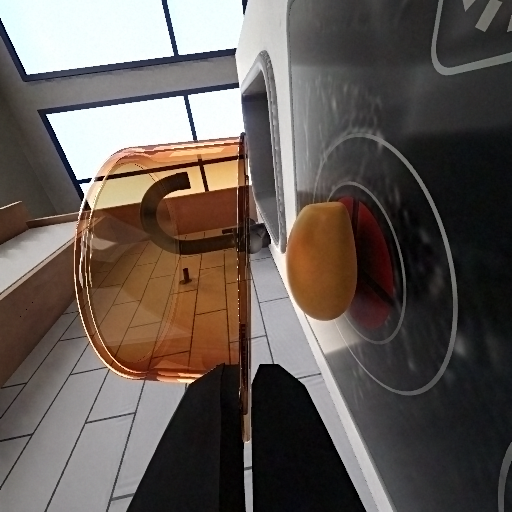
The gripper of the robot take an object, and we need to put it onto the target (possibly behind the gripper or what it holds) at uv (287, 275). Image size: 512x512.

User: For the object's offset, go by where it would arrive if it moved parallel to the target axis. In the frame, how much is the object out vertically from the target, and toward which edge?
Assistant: 8.4 mm, toward the top edge

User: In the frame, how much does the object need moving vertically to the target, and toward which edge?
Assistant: 8.4 mm, toward the bottom edge

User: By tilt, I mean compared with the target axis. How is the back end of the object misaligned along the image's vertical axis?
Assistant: Tilted up

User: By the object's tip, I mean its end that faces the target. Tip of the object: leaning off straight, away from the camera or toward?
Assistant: Toward

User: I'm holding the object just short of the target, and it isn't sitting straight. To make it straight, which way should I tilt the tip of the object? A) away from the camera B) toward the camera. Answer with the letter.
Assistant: A
